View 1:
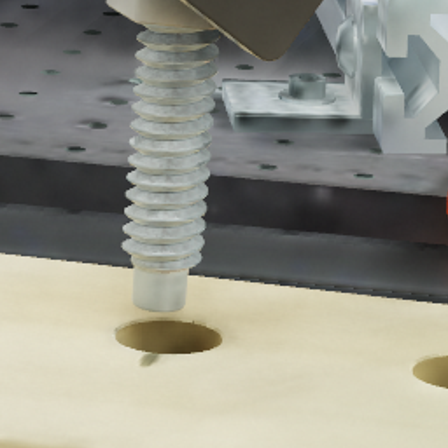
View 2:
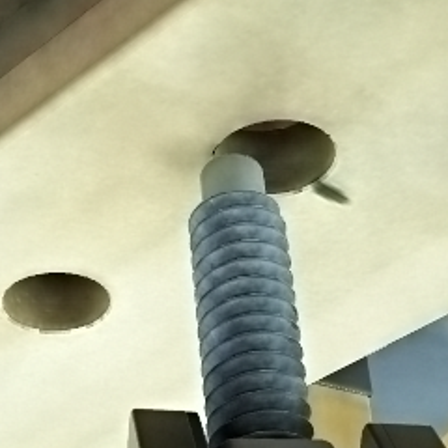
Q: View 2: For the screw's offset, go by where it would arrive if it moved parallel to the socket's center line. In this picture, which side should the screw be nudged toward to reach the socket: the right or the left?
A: It should be nudged toward the right.
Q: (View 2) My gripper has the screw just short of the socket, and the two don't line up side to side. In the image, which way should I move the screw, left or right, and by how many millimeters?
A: Right, 5 mm
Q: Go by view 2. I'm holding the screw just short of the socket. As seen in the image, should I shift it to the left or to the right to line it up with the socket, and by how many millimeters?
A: To the right, 5 mm
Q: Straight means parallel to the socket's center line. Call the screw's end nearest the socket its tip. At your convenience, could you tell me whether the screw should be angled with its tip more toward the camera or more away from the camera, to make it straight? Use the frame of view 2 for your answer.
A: Toward
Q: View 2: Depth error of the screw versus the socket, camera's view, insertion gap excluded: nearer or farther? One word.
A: nearer
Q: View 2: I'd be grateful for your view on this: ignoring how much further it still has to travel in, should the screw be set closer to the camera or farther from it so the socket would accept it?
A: farther
